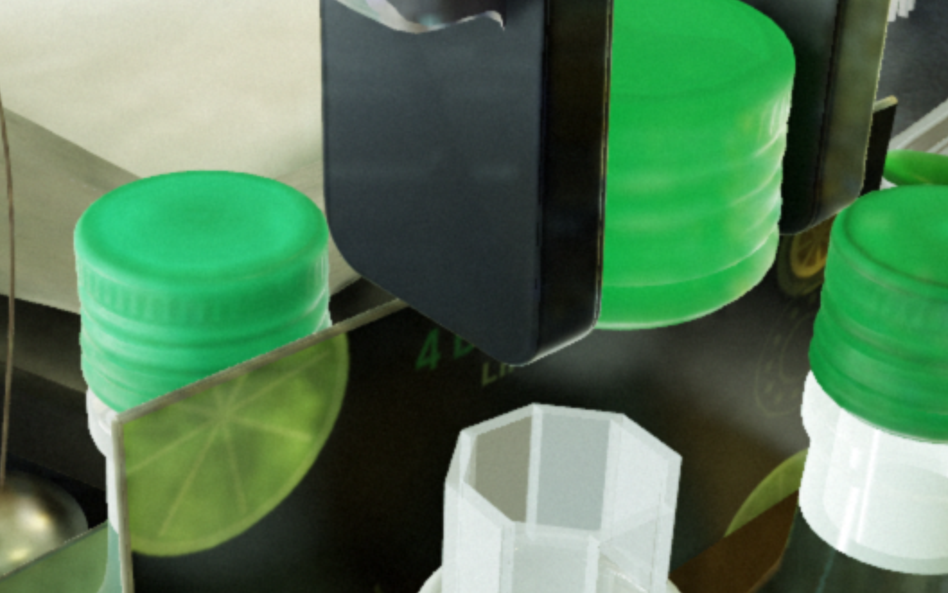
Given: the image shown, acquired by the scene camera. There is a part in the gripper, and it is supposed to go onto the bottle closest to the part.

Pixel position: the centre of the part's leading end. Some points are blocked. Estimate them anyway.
(606, 252)
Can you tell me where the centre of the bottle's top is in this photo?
(564, 469)
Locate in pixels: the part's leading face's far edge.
(611, 177)
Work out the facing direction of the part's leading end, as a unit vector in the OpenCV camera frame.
[-0.02, 0.83, 0.56]
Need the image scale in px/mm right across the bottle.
12.1
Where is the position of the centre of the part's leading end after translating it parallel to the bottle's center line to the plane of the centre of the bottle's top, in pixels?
(588, 476)
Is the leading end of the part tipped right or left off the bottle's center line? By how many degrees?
0.8° right
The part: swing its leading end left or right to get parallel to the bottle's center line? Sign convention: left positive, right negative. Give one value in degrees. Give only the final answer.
0.8
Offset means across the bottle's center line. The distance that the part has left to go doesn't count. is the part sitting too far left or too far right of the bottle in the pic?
too far right
